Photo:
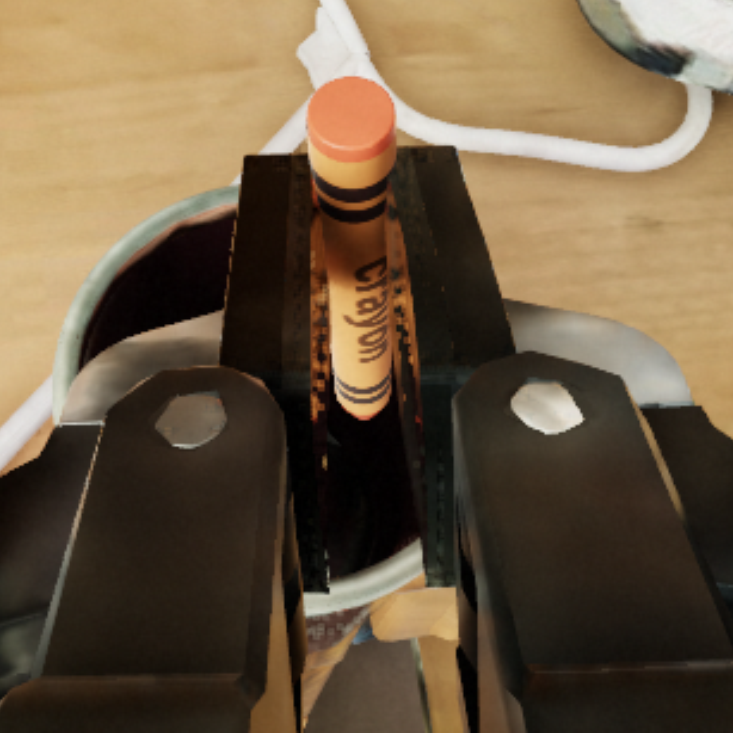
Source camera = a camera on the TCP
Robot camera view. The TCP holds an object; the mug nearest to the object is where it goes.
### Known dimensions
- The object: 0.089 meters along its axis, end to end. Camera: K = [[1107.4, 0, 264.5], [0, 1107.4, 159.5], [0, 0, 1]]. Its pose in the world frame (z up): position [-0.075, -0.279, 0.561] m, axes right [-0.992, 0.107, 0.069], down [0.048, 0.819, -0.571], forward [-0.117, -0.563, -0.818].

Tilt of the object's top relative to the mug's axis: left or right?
left

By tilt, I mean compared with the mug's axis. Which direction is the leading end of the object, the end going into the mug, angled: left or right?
right

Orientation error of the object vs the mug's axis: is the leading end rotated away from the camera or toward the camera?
away

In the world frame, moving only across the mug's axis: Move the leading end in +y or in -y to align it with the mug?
-y

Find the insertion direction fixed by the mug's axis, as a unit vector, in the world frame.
[0.00, 0.00, -1.00]

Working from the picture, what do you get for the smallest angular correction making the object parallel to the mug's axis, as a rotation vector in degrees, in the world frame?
[4, -10, 0]

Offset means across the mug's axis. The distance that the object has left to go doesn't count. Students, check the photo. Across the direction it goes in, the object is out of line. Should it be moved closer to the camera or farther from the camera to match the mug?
Farther

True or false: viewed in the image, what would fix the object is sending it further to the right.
False

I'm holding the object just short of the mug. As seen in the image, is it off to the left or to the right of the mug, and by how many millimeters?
To the right, 13.9 mm

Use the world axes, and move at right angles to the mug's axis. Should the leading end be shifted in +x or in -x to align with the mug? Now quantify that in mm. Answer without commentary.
+x, 11.6 mm

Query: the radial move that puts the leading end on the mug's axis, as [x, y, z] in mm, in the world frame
[11.6, -8.4, 0.0]
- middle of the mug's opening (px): (284, 369)
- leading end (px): (364, 410)
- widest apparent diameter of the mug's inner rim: 420 px
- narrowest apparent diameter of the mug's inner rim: 384 px
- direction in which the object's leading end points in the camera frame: [0.09, 0.49, 0.87]
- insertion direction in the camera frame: [-0.07, 0.57, 0.82]
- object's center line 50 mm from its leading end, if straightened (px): (422, 250)
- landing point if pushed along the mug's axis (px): (363, 412)
